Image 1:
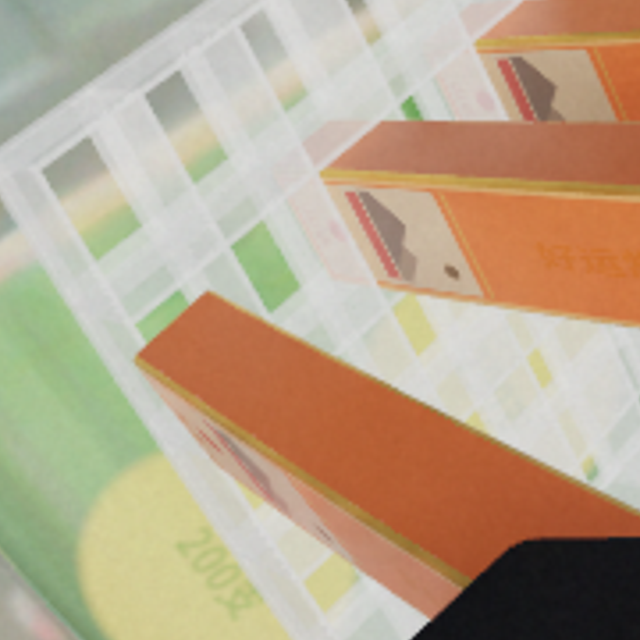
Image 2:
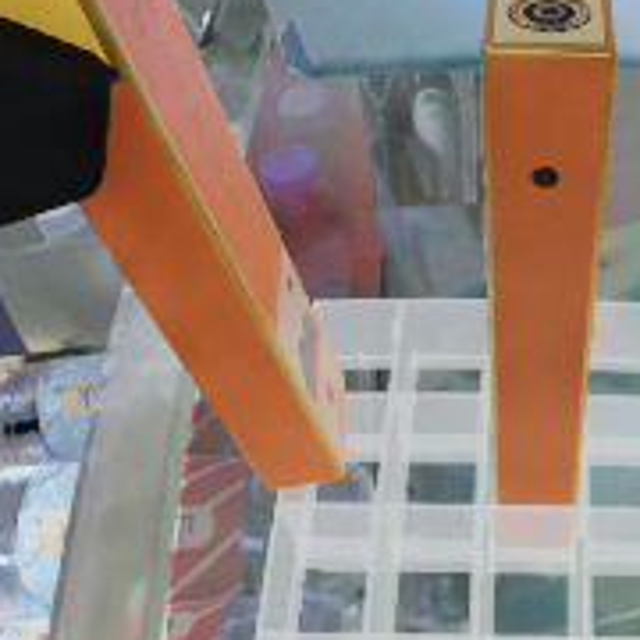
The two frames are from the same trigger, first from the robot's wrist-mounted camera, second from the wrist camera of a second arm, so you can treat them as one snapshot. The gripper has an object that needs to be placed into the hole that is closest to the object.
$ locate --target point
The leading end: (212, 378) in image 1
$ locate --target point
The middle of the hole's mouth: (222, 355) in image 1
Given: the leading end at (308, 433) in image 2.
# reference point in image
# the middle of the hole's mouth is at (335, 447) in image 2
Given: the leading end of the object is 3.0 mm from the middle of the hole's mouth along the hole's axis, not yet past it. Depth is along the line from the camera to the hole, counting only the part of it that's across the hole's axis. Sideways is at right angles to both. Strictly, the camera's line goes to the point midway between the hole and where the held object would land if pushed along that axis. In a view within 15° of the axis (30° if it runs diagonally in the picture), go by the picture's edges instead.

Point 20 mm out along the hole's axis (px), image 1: (332, 387)
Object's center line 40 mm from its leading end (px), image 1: (440, 522)
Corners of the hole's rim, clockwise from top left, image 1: (135, 325), (225, 251), (302, 382), (219, 456)
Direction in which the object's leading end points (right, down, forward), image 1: [-0.53, -0.08, 0.84]
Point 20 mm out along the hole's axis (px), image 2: (312, 353)
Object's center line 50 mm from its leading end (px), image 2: (164, 174)
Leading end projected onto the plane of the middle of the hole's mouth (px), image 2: (311, 446)
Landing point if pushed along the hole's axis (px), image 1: (197, 373)
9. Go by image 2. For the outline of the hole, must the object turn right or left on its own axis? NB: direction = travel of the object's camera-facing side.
Left
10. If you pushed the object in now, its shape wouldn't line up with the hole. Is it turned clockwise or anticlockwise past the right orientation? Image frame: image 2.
It's turned anticlockwise past it.
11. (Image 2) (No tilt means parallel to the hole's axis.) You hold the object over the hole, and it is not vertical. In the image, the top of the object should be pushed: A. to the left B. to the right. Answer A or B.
B
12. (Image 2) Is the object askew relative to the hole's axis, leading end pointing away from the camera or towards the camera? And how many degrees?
Away, 2 deg
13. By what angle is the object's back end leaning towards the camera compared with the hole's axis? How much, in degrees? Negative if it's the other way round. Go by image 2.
2
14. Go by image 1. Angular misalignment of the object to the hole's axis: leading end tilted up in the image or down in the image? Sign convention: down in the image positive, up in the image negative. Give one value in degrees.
-8
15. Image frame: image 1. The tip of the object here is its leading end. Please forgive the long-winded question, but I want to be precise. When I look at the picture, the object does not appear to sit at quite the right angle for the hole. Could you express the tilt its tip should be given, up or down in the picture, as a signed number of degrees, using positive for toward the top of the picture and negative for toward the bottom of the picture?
-8°
